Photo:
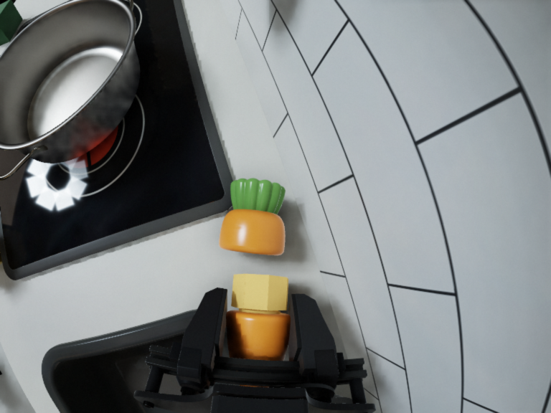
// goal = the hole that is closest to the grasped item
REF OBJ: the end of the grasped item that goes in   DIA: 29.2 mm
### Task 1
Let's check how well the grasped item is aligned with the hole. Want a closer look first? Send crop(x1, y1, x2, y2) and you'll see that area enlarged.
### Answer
crop(190, 210, 360, 380)
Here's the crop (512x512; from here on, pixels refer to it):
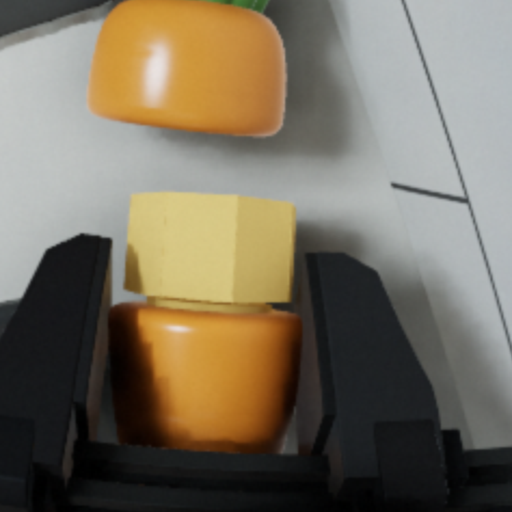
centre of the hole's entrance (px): [182, 127]
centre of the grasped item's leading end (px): [215, 202]
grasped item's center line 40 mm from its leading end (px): [202, 414]
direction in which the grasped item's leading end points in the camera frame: [0.05, -0.93, 0.36]
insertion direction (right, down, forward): [0.10, -0.98, 0.16]
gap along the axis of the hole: 1.32 cm
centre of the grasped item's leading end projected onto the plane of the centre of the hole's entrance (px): [222, 131]
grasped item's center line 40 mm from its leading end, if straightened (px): [195, 401]
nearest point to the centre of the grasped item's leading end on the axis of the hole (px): [175, 197]
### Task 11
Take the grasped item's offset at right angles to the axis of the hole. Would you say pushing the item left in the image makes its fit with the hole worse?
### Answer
No
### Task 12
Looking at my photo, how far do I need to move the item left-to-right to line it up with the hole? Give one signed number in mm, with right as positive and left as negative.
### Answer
-7.5 mm
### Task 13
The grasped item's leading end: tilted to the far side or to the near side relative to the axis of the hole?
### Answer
far side
